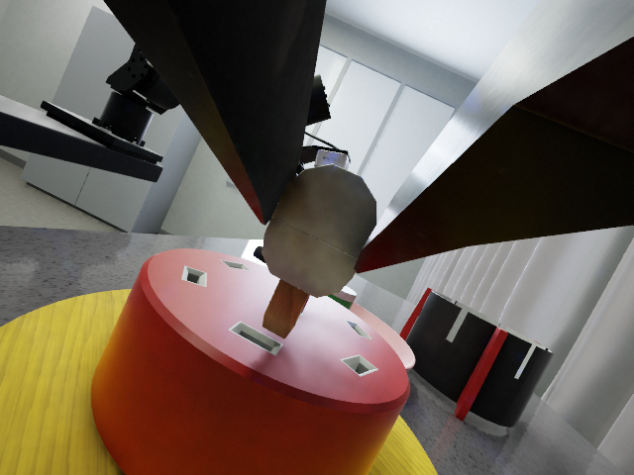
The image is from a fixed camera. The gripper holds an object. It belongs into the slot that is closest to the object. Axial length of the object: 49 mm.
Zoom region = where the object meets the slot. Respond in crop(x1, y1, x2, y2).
crop(180, 210, 330, 360)
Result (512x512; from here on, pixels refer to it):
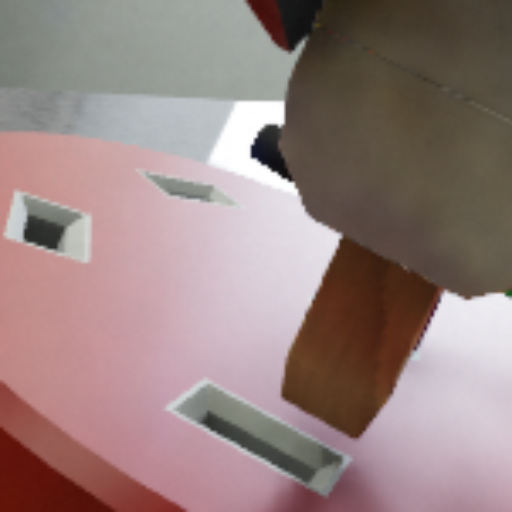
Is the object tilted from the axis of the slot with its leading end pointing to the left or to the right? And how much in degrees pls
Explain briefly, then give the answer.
Leading end at (319, 417)
30 mm back along its center line: (471, 94)
If it were straight, that would be at (478, 94)
The difference has a component of 7.1 px to the left
At about 12.48 px/mm, that's 7.1 / 12.48 = 0.6 mm
Its back end leans asin(0.6 / 30) = 1° that way, so its leading end points to the right
Answer: 1° right
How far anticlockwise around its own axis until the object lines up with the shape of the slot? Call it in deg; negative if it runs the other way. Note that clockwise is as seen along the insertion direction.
3
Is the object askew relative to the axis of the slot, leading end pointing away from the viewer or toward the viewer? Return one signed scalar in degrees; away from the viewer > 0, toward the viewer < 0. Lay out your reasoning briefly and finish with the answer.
If it were straight, the object would be seen about 67° from end-on
It's seen about 63° from end-on
Its back end leans 67 - 63 = 4° toward the viewer, so its leading end points away from the viewer
Answer: 4
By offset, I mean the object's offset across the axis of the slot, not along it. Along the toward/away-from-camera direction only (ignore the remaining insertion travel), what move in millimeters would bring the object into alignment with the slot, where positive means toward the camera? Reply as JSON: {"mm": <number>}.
{"mm": 4.0}
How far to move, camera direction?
4.0 mm toward the camera.
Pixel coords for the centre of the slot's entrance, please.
(261, 434)
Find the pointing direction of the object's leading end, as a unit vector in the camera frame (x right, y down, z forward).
[-0.42, 0.90, 0.13]
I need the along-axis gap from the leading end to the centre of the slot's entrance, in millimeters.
1.6
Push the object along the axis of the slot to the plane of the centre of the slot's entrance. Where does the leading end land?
(311, 434)
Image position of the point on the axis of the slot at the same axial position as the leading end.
(270, 417)
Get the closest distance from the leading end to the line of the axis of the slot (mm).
5.4
